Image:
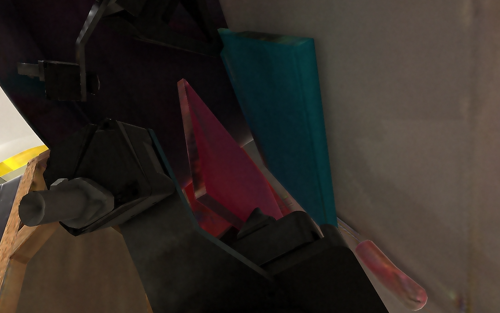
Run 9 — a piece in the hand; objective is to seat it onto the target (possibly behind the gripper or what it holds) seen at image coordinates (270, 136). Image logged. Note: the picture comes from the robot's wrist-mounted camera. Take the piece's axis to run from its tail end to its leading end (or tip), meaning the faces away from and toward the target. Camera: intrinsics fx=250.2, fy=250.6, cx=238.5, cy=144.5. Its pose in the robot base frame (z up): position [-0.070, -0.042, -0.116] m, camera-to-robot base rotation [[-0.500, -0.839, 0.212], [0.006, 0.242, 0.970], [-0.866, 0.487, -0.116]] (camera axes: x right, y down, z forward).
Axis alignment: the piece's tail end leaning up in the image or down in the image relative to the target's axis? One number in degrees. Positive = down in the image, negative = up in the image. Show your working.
Leading end at (251, 180)
10 mm back along its center line: (243, 185)
If it were straight, that would be at (242, 185)
The difference has a component of 0.2 px down in the image
At about 0.98 px/mm, that's 0.2 / 0.98 = 0.2 mm
Its tail end leans asin(0.2 / 10) = 1° that way, so its leading end points up in the image
=> 1
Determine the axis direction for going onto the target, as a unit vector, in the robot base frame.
[0.00, 0.00, -1.00]
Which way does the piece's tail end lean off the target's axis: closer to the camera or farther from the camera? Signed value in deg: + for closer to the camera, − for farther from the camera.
-14
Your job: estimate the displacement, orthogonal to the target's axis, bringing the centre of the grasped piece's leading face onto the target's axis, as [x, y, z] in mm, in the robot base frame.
[28.5, -9.4, 0.0]
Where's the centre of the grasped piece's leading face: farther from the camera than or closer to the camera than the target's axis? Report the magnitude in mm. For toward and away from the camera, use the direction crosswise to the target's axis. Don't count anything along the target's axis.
Hard to tell from this view: probably between 2.0 mm closer and 15.0 mm farther. I'd look again from closer, or from another side.
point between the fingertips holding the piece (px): (253, 218)
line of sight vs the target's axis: 76°
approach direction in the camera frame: [0.87, -0.49, 0.12]
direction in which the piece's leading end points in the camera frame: [0.85, -0.52, -0.13]
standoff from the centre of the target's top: 39.7 mm
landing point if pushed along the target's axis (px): (283, 161)
